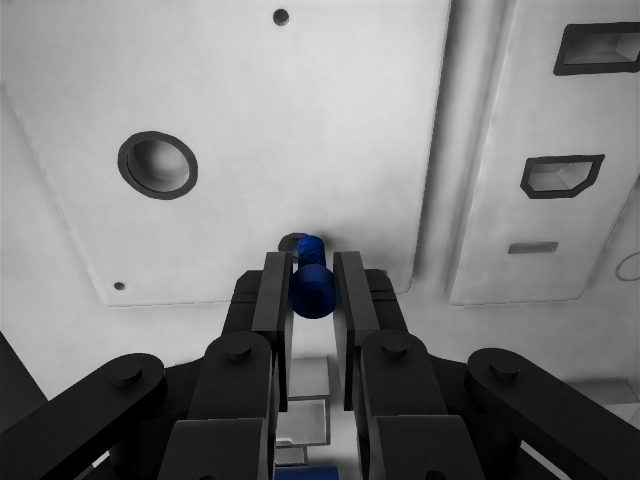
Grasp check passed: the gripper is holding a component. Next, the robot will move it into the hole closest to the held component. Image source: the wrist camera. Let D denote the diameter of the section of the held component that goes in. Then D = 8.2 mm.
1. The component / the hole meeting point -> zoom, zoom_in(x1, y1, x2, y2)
zoom_in(220, 190, 380, 350)
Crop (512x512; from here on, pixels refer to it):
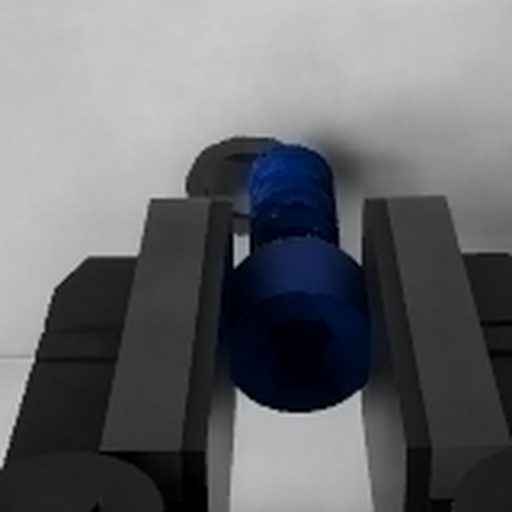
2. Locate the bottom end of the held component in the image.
(291, 178)
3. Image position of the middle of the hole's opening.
(247, 186)
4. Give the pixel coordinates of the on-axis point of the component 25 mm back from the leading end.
(299, 333)
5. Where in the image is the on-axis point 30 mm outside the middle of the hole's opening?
(250, 407)
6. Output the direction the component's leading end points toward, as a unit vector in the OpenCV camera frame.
[-0.04, -0.51, 0.86]
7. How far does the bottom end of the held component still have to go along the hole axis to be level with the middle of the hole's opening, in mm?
4 mm
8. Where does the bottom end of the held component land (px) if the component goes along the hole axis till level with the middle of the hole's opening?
(290, 151)
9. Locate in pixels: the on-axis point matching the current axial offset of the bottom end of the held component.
(248, 213)
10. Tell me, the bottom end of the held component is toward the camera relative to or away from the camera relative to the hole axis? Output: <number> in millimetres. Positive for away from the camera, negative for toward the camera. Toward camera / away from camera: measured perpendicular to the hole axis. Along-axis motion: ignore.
-4
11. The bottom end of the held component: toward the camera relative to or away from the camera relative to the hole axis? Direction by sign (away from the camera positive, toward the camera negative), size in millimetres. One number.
-4
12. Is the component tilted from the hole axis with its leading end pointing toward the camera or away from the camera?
away
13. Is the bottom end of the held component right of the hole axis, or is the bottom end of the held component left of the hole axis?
right
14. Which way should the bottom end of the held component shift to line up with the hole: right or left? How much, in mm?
left, 4 mm
